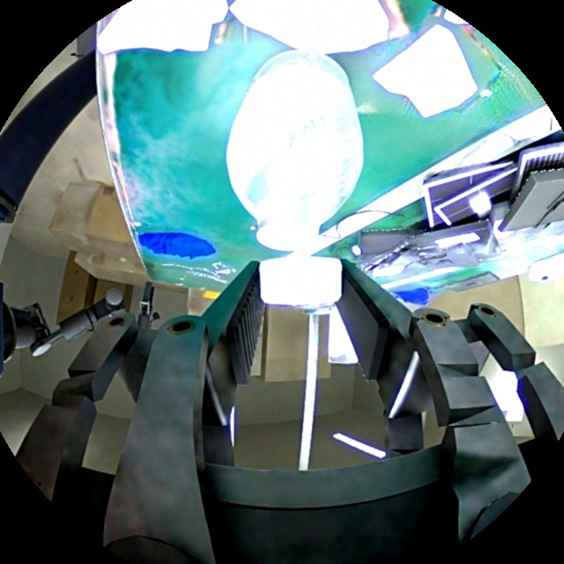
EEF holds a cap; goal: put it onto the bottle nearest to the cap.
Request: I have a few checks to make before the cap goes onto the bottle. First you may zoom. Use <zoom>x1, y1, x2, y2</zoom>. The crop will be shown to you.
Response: <zoom>200, 170, 380, 350</zoom>
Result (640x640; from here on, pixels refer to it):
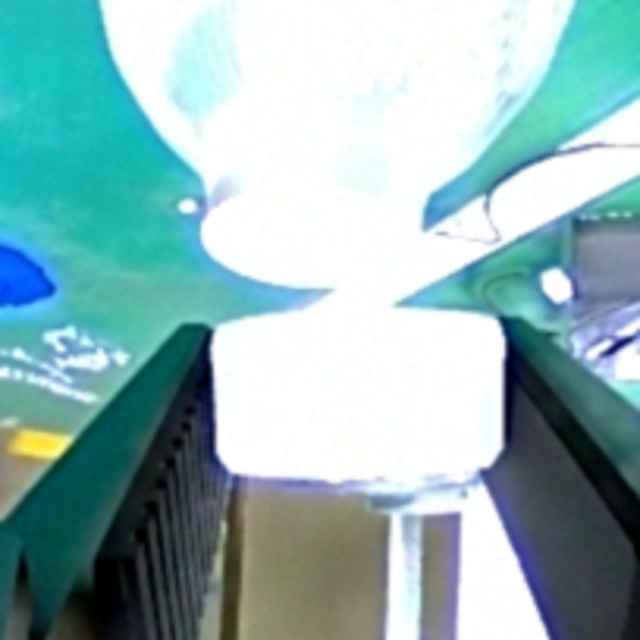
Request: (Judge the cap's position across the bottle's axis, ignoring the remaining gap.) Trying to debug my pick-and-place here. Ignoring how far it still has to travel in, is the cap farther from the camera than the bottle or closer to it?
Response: Closer
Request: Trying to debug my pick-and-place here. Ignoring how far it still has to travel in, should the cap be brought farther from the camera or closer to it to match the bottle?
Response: Farther
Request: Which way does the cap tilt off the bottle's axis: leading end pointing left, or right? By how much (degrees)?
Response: Left, 3.6°
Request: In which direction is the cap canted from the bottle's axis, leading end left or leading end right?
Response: Left
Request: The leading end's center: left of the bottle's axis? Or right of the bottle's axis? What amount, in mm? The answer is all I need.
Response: Right, 6.3 mm
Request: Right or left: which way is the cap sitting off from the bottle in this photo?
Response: right
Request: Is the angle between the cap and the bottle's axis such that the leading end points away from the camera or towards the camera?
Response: Towards
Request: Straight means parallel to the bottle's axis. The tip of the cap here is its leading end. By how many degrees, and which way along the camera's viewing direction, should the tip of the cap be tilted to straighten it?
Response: 13.6° away from the camera
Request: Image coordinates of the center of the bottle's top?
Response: [312, 242]
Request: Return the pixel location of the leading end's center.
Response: [357, 328]
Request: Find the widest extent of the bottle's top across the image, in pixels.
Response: 217 px
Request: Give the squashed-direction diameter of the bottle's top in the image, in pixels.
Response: 98 px
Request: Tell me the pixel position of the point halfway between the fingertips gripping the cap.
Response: [353, 392]
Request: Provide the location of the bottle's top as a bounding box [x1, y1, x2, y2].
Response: [203, 187, 420, 285]
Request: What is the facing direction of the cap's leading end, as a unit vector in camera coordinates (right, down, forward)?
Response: [-0.02, -1.00, 0.03]
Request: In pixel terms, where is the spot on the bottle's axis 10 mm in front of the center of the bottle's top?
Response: [308, 309]
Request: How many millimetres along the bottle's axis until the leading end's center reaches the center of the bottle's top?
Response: 14.7 mm
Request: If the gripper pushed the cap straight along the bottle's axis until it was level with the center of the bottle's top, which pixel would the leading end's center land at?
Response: [359, 224]
